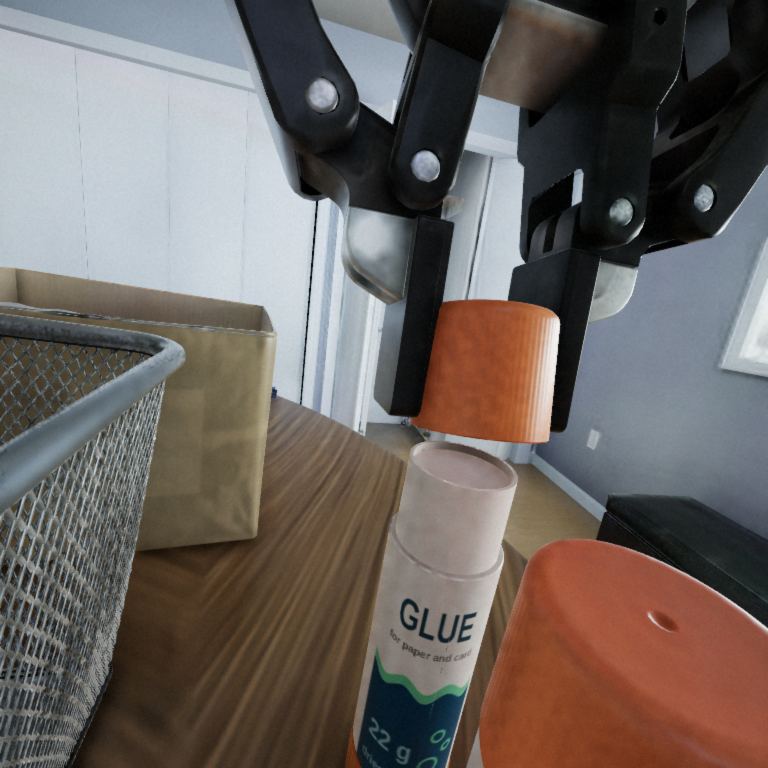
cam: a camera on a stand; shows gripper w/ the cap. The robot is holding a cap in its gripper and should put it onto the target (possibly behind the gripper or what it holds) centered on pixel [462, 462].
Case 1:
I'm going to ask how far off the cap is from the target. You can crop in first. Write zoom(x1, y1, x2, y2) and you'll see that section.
zoom(300, 260, 620, 580)
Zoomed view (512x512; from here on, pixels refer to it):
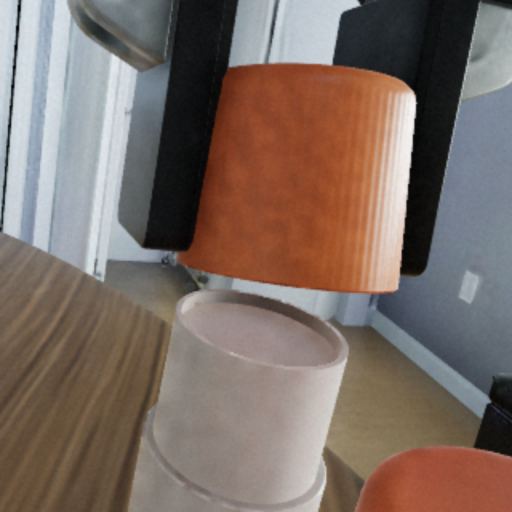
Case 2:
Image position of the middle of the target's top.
(260, 323)
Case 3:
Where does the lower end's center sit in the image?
(281, 272)
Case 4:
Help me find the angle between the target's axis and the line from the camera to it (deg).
67 deg
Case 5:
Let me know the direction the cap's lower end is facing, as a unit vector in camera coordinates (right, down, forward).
[-0.11, 0.99, 0.00]
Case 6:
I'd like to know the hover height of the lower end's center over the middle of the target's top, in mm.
9.0 mm
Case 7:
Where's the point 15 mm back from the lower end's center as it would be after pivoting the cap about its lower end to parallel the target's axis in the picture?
(307, 161)
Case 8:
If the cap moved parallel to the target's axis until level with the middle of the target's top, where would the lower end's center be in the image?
(267, 334)
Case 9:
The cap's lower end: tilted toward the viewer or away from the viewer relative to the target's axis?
toward
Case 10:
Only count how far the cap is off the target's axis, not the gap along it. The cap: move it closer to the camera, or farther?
Farther
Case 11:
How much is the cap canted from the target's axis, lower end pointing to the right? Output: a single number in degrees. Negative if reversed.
+7
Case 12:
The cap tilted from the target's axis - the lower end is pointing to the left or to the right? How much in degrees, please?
right, 7 deg
